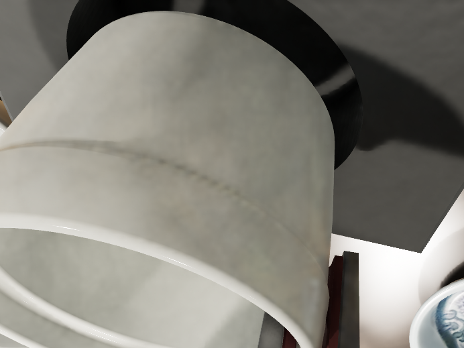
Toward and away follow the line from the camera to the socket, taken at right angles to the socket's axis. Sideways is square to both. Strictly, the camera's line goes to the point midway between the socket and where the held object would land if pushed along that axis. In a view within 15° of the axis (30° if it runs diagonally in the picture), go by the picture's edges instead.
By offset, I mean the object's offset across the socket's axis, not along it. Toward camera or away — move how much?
4.2 mm toward the camera.

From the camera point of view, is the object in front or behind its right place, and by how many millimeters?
Behind, 4.2 mm

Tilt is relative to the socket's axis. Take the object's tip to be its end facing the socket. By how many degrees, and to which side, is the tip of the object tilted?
2° to the right

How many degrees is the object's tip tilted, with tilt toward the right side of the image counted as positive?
2°
